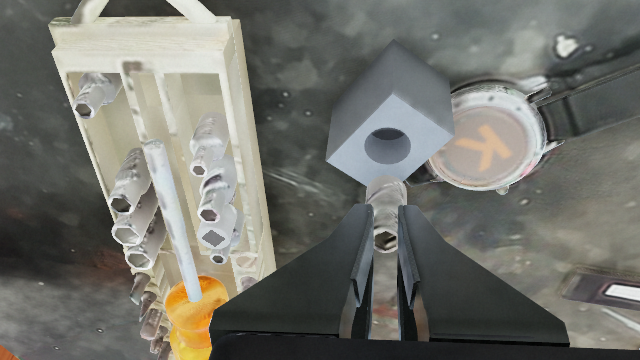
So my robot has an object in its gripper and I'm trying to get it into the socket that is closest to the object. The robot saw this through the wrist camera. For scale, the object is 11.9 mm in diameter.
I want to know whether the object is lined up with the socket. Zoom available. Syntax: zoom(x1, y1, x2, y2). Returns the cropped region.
zoom(300, 80, 530, 310)
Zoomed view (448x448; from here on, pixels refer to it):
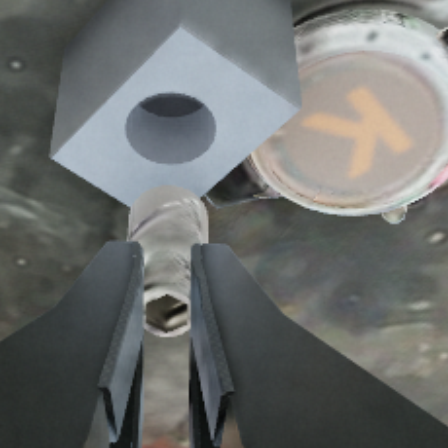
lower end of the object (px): (168, 217)
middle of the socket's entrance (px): (170, 129)
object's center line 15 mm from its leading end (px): (167, 272)
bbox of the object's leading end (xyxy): [129, 183, 207, 249]
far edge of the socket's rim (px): (169, 164)
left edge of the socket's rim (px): (124, 128)
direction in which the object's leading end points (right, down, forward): [0.10, -0.51, 0.85]
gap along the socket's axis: 18.2 mm
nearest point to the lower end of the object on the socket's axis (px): (168, 202)
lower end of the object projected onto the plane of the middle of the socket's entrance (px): (170, 143)

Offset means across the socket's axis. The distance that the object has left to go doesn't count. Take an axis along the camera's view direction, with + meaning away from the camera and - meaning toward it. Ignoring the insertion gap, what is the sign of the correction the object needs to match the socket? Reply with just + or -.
-

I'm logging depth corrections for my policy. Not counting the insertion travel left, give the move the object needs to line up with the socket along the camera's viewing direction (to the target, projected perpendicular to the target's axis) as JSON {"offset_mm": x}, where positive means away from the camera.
{"offset_mm": -3.0}

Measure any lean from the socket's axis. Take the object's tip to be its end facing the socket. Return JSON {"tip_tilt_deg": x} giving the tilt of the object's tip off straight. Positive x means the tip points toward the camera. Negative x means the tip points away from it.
{"tip_tilt_deg": -10}
